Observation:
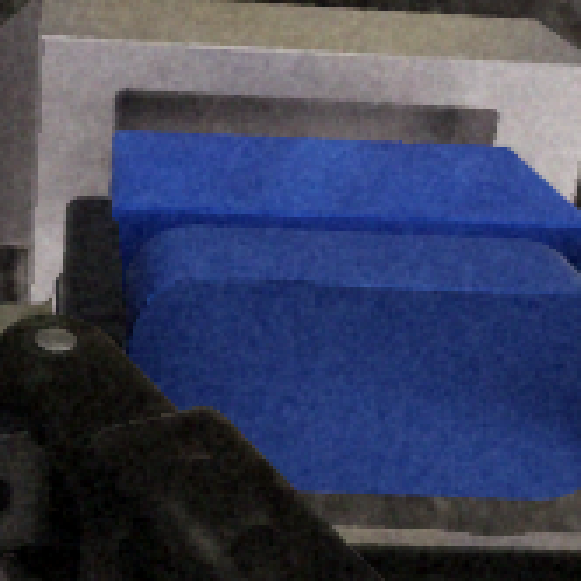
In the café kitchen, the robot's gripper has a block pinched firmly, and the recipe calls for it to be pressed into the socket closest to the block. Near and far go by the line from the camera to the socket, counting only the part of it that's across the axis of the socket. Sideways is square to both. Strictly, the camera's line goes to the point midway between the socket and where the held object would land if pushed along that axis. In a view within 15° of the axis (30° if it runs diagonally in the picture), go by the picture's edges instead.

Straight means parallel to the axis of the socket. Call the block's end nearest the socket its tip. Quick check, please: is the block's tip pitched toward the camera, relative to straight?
No

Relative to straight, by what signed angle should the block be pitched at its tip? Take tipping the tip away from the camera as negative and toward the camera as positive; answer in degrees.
+5°

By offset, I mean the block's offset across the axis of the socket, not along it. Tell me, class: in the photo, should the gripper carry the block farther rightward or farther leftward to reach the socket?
It should carry it farther rightward.

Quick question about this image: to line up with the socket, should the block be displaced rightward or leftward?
It should be displaced rightward.

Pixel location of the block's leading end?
(304, 232)

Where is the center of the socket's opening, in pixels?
(298, 191)

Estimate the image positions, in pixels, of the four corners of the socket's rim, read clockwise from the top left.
(115, 88), (501, 108), (468, 287), (103, 270)

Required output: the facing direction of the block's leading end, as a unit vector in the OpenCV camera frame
[-0.01, -0.28, 0.96]

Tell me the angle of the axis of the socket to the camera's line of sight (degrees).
24 degrees

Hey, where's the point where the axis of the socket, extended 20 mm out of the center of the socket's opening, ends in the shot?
(319, 239)

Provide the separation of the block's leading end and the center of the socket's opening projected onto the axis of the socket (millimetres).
16.5 mm

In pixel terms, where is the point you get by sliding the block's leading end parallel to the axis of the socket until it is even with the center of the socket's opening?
(288, 193)

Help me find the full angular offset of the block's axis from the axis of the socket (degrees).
5 degrees
